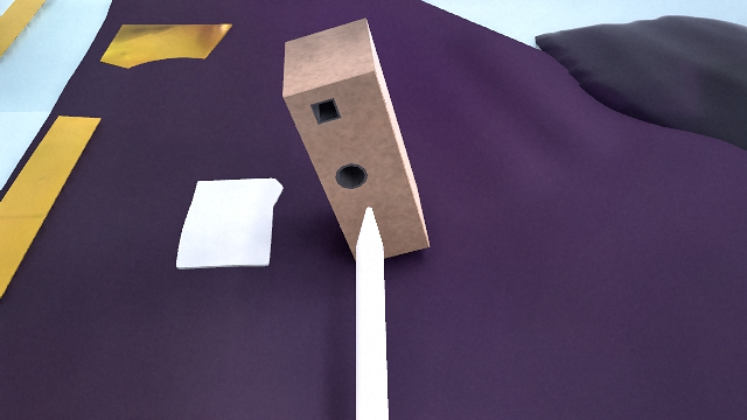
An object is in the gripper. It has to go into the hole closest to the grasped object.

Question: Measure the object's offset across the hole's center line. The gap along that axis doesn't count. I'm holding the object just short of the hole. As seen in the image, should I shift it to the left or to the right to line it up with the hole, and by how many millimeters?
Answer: To the left, 5 mm

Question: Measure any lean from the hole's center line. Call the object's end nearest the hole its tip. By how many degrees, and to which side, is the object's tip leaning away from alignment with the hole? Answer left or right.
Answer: 5 degrees, right

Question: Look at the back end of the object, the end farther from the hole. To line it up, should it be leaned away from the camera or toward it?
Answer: Toward it

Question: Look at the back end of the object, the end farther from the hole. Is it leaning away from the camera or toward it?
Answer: Away

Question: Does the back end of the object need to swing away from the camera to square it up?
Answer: No

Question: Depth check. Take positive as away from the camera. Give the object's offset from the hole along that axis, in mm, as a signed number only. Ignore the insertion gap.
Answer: -6
